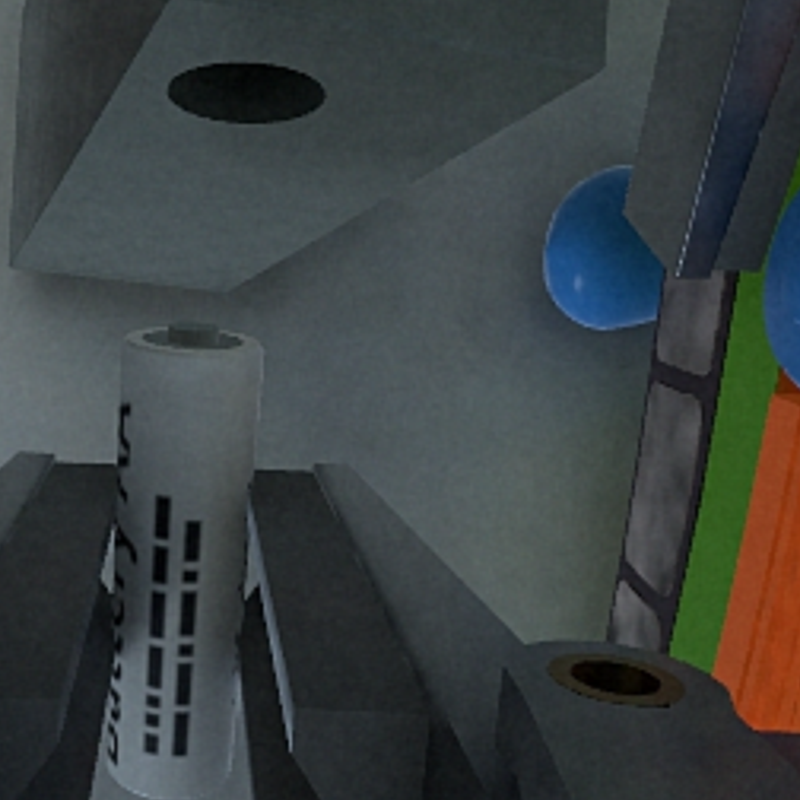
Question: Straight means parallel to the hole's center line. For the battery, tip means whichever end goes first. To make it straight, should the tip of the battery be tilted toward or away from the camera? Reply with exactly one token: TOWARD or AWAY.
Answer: AWAY
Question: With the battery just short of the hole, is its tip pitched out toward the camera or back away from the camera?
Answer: Out toward the camera
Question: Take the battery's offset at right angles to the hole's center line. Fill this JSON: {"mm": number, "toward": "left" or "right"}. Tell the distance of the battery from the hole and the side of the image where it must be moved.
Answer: {"mm": 3.8, "toward": "right"}
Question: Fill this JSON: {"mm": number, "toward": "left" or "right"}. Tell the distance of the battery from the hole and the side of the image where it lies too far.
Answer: {"mm": 3.8, "toward": "left"}
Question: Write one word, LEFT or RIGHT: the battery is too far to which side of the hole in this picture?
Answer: LEFT
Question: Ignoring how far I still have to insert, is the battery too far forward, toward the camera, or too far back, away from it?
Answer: It's too far back.
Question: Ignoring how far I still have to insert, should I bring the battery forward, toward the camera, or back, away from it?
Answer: I should bring it forward.
